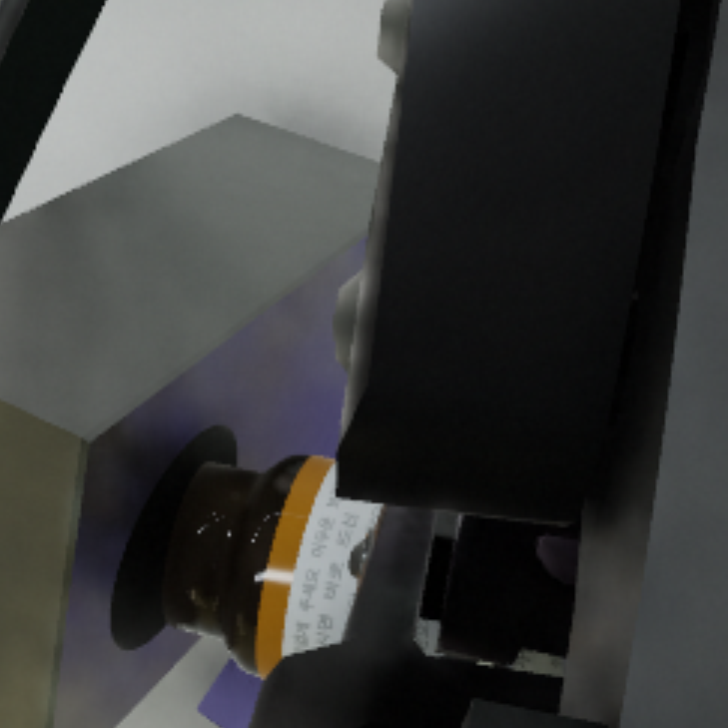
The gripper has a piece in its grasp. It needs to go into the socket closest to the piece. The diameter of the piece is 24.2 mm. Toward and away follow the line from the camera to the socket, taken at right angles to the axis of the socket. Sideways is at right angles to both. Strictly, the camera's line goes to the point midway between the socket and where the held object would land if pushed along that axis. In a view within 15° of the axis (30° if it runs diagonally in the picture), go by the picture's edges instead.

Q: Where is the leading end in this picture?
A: (193, 544)
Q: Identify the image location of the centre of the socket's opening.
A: (176, 539)
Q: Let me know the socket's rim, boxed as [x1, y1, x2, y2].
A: [110, 424, 237, 649]
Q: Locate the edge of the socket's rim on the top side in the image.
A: (229, 427)
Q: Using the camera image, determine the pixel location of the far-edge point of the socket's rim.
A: (210, 554)
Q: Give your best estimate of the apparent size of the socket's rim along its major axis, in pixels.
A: 246 px
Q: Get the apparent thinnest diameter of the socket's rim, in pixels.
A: 81 px
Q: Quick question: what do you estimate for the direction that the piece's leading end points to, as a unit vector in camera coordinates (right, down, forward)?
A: [-0.96, -0.17, 0.22]
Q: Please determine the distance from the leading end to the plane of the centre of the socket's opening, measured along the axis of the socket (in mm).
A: 2.8 mm
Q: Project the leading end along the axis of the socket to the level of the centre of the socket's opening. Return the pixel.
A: (170, 534)
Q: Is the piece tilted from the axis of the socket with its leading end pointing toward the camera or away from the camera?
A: Toward
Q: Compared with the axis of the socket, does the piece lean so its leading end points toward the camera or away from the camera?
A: Toward
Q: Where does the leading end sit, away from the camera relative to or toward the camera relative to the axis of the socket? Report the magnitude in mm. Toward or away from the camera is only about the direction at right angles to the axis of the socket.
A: Toward, 2.6 mm
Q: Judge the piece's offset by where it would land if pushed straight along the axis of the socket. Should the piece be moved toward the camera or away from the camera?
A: away from the camera
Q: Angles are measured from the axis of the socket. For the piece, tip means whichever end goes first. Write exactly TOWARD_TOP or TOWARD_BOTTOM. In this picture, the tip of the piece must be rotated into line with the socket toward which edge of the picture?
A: TOWARD_TOP
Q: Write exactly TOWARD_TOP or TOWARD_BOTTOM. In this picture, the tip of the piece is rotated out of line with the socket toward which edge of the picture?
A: TOWARD_BOTTOM
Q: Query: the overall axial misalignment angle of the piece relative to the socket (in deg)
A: 11°
